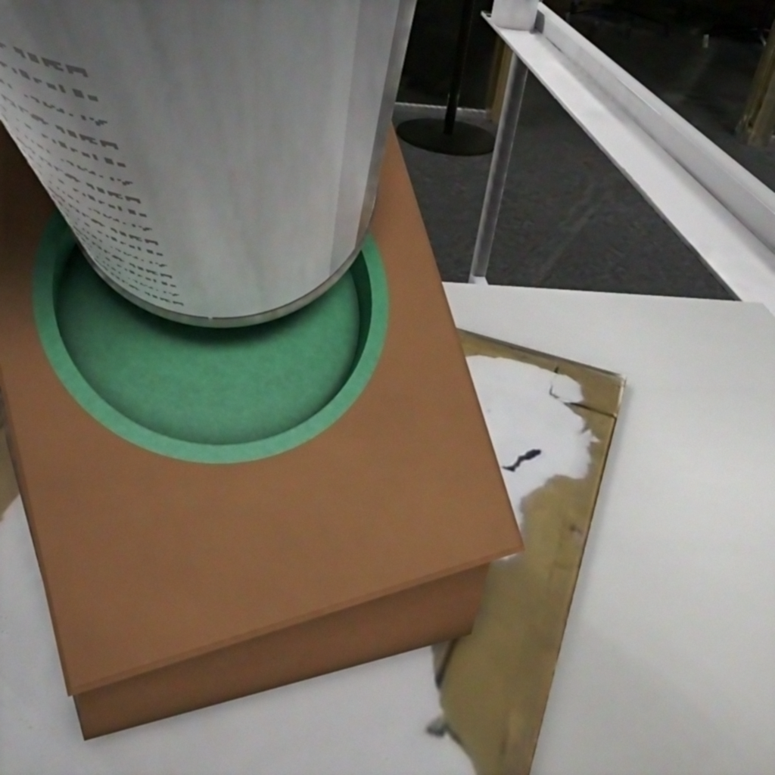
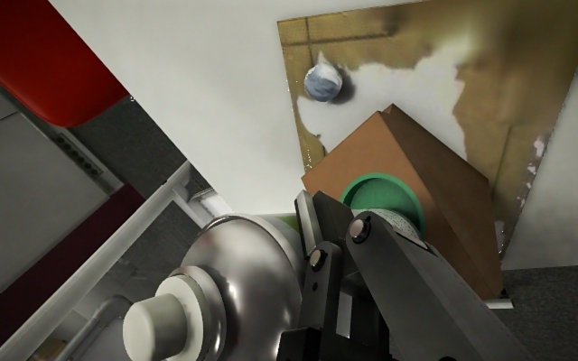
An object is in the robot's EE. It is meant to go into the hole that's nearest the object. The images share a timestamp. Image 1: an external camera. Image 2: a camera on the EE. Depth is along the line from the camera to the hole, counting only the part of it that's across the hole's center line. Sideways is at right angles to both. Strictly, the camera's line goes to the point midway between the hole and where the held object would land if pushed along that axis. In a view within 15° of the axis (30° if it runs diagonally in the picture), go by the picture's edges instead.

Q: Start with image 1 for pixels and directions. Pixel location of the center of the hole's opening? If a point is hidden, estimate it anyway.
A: (220,290)
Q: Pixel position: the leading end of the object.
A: (223,178)
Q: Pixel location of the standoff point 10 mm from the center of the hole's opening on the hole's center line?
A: (223,273)
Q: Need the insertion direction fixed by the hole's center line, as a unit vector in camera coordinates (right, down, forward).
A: [-0.26, 0.24, 0.94]
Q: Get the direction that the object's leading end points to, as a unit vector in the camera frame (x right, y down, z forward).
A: [-0.10, 0.21, 0.97]
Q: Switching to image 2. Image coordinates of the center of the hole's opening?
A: (376,221)
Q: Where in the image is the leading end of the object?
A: (379,252)
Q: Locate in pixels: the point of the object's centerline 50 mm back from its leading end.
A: (349,262)
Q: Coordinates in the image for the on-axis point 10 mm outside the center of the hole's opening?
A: (369,222)
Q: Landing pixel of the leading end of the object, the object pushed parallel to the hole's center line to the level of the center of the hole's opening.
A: (384,250)
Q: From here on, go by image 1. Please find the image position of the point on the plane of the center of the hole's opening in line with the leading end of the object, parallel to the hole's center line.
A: (220,194)
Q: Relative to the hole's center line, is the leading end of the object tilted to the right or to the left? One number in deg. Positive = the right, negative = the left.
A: +9
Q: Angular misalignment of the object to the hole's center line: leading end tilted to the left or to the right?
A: Right
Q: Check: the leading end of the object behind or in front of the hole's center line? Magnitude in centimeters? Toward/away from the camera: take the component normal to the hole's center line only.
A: Behind, 2.2 cm
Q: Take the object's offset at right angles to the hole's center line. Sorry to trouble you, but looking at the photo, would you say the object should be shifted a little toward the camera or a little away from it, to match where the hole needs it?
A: toward
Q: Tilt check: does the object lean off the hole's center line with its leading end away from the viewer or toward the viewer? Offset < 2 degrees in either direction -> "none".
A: Away
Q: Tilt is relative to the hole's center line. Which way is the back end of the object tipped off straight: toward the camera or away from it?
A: The back end is tipped toward the camera.
